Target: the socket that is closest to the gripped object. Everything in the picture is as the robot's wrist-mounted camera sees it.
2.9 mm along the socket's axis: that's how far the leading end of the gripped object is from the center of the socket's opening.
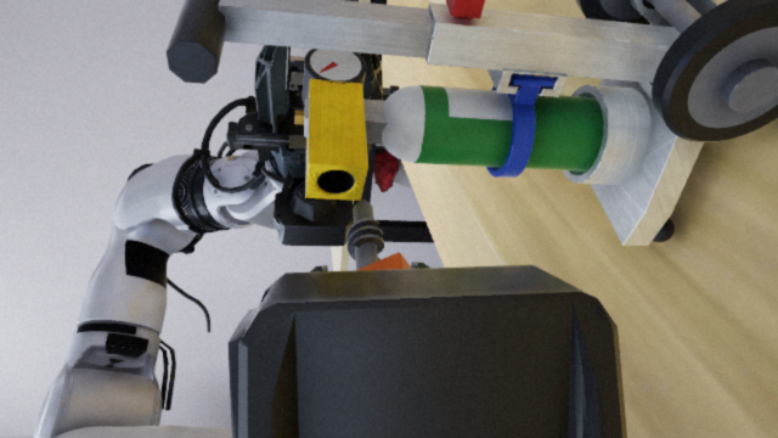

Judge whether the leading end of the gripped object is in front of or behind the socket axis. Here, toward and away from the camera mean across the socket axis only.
Behind
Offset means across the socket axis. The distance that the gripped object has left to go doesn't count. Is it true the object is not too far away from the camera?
No
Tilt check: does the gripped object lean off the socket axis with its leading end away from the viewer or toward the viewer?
Away
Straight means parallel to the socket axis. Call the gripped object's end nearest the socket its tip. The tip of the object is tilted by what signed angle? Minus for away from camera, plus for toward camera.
-15°
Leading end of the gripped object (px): (362, 201)
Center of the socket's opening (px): (335, 183)
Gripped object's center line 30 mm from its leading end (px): (367, 260)
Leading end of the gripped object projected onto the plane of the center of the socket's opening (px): (362, 195)
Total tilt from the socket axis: 15°
